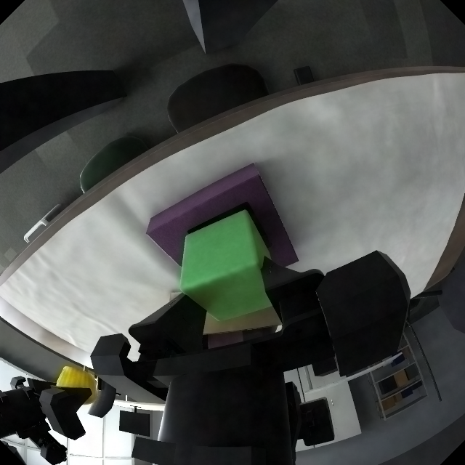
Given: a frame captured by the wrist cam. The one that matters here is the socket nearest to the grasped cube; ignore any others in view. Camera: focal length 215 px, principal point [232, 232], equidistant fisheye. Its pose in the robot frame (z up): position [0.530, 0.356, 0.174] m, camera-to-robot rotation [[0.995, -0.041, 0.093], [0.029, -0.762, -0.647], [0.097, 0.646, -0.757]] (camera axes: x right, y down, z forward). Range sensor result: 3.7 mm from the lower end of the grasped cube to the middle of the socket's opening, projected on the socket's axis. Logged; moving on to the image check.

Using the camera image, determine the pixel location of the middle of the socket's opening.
[231, 238]

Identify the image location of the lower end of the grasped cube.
[229, 244]

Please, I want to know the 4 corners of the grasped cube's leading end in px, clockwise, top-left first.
[185, 235], [246, 208], [269, 252], [216, 271]

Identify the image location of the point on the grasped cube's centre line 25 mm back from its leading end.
[231, 264]

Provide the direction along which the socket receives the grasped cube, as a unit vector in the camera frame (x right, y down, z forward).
[-0.10, -0.65, 0.76]

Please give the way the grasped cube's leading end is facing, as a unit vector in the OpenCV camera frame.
[-0.08, -0.64, 0.76]

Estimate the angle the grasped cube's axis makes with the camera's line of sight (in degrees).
43 degrees

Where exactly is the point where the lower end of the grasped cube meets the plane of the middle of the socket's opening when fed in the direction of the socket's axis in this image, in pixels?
[229, 241]

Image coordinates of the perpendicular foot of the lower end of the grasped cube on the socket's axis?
[232, 241]

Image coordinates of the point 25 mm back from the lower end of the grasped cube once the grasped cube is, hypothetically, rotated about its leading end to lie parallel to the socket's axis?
[232, 264]

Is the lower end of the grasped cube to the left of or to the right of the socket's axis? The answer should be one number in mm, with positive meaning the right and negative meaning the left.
-2.9

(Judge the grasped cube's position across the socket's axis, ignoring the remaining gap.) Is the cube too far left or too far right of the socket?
left

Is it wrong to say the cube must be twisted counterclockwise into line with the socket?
No

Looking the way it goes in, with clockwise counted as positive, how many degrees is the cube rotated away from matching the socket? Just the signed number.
+2

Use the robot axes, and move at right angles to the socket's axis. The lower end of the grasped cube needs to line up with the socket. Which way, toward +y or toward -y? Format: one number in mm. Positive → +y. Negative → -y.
3.1

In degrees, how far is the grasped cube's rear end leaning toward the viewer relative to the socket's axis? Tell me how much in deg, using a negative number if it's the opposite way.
1

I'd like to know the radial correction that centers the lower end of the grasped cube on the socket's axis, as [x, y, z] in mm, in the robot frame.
[2.5, 3.1, 0.0]

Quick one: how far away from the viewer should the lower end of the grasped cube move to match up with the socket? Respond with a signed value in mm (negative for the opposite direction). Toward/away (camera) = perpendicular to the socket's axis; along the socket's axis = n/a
-2.7

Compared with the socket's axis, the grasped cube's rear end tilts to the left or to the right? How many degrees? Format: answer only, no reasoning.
Left, 1 degree

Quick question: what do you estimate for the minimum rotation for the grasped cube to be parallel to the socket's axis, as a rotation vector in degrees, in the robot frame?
[0, 1, 0]
